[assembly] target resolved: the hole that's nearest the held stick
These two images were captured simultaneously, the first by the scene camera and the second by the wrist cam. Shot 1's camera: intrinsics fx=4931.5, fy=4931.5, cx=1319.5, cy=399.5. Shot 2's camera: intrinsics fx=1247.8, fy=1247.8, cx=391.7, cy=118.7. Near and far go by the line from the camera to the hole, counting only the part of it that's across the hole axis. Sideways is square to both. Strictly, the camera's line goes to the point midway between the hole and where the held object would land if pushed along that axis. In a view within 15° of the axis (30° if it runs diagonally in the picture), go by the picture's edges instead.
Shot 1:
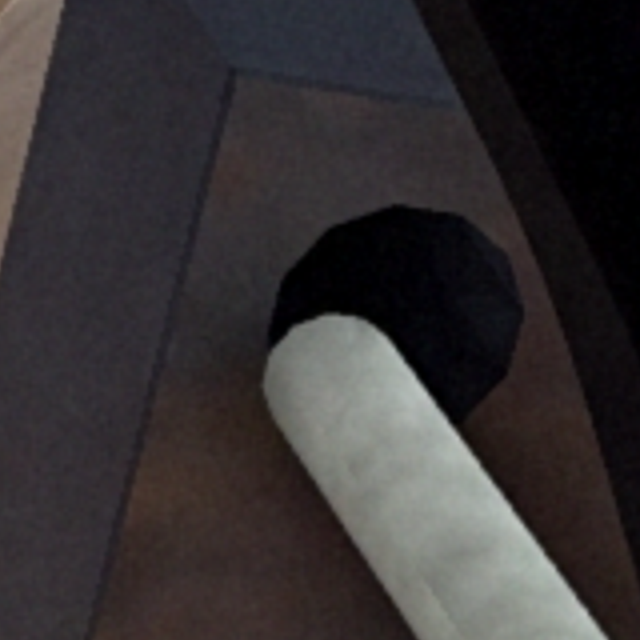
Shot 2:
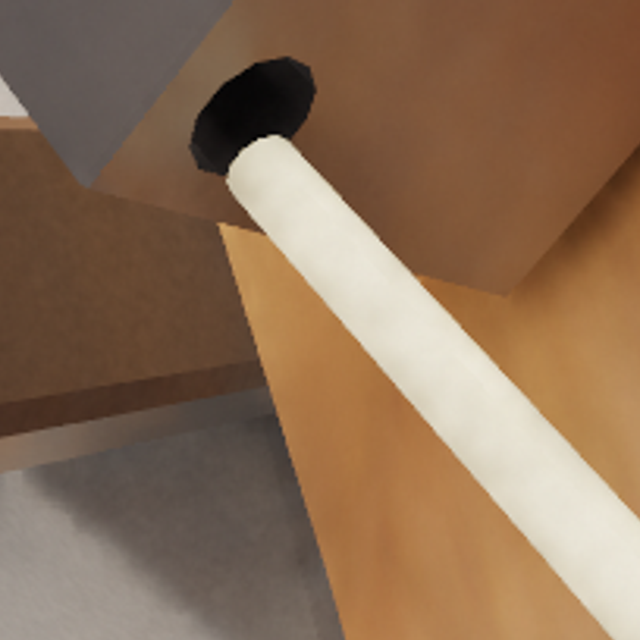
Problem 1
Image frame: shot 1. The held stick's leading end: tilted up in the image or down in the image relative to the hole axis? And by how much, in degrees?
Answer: 0°

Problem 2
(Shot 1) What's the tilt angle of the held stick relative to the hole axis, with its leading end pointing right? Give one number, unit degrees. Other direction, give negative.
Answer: -1

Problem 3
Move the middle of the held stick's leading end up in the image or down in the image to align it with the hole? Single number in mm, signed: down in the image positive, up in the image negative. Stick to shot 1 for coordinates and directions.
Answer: -1

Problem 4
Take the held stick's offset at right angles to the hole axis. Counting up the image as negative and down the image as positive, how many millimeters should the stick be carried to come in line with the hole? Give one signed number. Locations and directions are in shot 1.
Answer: -1 mm

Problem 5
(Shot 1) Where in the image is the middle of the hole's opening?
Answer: [396, 326]

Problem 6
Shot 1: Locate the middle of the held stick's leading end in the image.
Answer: [329, 377]

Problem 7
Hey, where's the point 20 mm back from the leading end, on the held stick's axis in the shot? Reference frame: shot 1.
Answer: [499, 621]

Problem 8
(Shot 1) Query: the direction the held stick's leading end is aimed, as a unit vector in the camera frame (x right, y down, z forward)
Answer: [-0.43, -0.39, 0.81]

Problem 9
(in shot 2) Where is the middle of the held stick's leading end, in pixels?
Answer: [259, 165]

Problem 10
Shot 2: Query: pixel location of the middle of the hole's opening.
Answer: [254, 117]

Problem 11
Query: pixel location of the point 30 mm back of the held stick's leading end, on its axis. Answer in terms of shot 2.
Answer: [584, 530]

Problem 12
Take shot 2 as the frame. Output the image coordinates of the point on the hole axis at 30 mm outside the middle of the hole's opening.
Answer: [581, 483]

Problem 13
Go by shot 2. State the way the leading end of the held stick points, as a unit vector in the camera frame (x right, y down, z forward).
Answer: [-0.60, -0.59, 0.54]

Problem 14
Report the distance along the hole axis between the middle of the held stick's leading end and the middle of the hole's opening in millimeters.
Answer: 1 mm

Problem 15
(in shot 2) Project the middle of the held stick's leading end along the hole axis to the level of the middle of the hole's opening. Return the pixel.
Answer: [247, 152]

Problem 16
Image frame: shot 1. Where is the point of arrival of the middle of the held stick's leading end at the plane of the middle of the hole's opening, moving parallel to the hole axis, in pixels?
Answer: [320, 362]

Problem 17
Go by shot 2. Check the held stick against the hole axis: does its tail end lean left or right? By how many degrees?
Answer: Right, 1°
